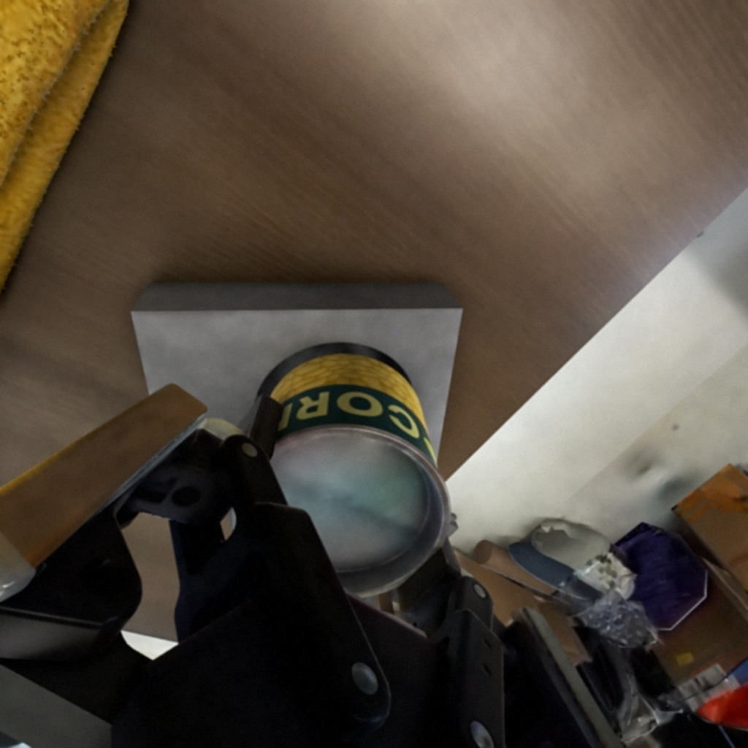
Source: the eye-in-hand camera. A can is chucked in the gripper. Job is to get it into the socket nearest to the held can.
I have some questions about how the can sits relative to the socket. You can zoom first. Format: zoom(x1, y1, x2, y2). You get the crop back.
zoom(180, 250, 500, 570)
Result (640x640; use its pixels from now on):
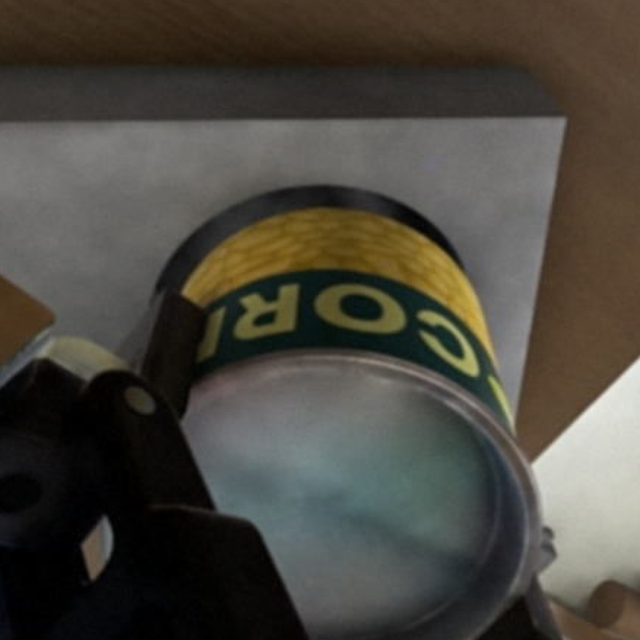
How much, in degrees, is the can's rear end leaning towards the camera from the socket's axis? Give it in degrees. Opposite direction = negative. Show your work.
If it were straight, the can would be seen about 38° from end-on
It's seen about 31° from end-on
Its rear end leans 38 - 31 = 7° closer to the camera, so its leading end points farther from the camera
Answer: 7
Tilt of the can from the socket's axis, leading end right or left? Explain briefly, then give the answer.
Leading end at (329, 352)
50 mm back along its center line: (324, 518)
If it were straight, that would be at (363, 545)
The difference has a component of 33.9 px left
At about 6.4 px/mm, that's 33.9 / 6.4 = 5.3 mm
Its rear end leans asin(5.3 / 50) = 6° that way, so its leading end points right
Answer: Right
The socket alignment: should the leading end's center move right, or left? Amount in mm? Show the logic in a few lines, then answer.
Leading end at (329, 352), socket at (313, 328)
Gap along the axis ≈ 7.1 mm
Pushed straight in, it lands at (325, 332)
Its miss has a component of 11.0 px right
Scale that way ≈ 4.8 px/mm
Offset = 11.0 / 4.8 = 2.3 mm
Answer: Left, 2.3 mm
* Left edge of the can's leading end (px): (173, 372)
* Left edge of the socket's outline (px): (151, 357)
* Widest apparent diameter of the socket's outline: 327 px
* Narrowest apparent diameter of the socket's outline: 262 px
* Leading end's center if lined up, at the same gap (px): (317, 349)
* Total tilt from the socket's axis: 10°
